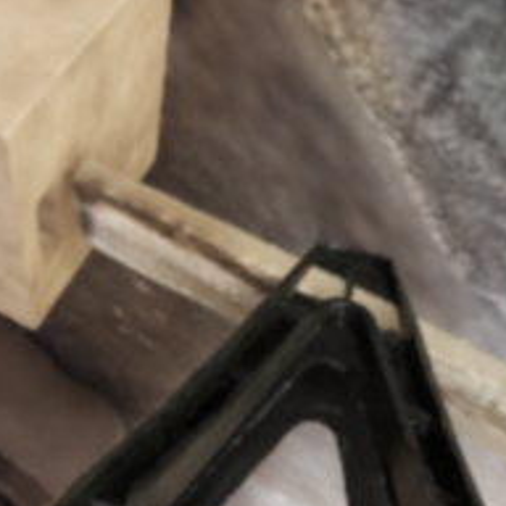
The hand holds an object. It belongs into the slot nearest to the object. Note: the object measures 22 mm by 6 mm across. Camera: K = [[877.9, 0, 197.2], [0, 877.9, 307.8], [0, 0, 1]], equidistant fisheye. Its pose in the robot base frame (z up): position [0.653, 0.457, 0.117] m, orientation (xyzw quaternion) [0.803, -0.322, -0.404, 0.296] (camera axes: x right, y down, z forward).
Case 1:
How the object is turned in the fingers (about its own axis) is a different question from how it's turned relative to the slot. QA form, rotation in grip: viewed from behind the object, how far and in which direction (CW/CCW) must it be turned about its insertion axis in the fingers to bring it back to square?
6° CW
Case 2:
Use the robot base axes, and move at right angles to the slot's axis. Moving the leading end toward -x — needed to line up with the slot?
Yes
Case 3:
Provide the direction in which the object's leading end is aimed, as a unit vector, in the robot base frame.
[-0.49, 0.87, -0.06]
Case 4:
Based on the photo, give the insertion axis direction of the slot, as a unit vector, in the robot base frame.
[-0.40, 0.92, 0.00]
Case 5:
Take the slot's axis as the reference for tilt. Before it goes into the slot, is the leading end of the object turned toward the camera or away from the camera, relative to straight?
away
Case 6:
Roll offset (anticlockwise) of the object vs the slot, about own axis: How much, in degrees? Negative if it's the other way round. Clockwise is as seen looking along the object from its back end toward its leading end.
1
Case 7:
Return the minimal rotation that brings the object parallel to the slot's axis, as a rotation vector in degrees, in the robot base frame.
[3, 1, -6]
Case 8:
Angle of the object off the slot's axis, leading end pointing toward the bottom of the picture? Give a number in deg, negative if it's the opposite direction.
0
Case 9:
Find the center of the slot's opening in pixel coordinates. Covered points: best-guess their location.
(49, 227)
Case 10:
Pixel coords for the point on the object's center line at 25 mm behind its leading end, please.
(205, 262)
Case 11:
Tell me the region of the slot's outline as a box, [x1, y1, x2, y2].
[37, 181, 61, 266]
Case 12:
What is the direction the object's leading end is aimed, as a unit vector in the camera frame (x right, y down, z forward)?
[-0.86, -0.44, 0.25]
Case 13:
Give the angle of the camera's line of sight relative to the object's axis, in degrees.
66
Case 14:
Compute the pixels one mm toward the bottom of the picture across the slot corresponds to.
5.5
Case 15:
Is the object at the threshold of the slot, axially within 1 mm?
No
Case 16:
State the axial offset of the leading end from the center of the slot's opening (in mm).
4.3
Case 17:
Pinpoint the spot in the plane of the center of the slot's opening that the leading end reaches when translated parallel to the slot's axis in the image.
(66, 193)
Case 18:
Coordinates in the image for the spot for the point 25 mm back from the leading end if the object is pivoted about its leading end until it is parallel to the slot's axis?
(207, 265)
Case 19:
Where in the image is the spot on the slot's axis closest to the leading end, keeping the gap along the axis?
(68, 237)
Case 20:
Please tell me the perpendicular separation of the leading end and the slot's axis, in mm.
6.8
